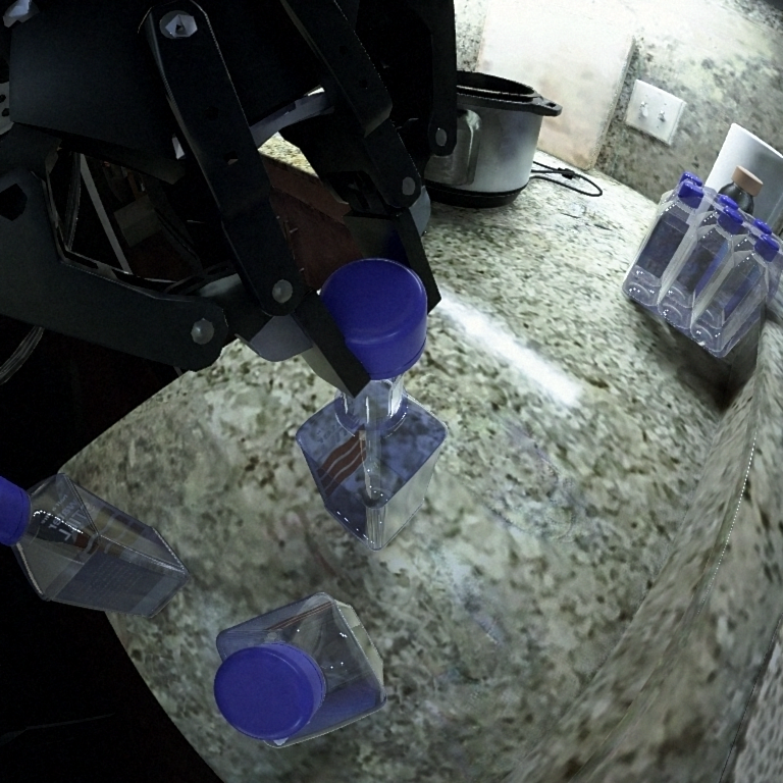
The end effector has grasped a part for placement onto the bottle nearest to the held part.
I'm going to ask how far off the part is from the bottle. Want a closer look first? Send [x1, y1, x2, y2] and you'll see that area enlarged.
[290, 250, 530, 490]
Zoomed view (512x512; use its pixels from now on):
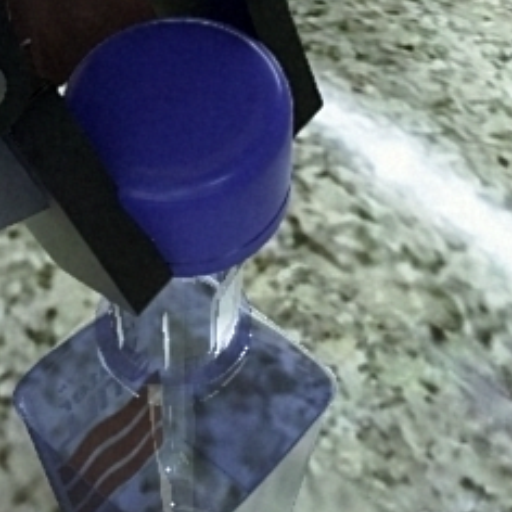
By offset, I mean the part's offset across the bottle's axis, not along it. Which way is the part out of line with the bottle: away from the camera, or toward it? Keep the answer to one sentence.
It is out of line toward the camera.
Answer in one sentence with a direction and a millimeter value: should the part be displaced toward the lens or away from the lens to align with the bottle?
It should be displaced 5.7 mm away from the lens.
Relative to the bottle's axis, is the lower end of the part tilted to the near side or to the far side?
far side
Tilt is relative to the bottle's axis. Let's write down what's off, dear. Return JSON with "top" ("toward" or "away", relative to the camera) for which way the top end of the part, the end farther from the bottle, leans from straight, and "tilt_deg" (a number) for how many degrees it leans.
{"top": "toward", "tilt_deg": 11}
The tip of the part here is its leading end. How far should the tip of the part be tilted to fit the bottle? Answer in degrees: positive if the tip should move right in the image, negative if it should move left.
-6°
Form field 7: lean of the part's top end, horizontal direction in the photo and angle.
Left, 6°
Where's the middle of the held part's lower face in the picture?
(187, 182)
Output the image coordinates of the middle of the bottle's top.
(172, 255)
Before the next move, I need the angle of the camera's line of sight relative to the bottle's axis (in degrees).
37°
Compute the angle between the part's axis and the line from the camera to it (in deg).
31°
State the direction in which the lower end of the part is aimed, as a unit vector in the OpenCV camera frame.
[0.06, 0.38, 0.92]
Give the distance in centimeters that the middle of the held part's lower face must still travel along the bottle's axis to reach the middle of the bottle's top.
2.60 cm
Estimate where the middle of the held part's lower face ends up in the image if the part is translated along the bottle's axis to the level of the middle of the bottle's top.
(187, 281)
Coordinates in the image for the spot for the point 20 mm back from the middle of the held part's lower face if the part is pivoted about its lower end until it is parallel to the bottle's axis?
(188, 83)
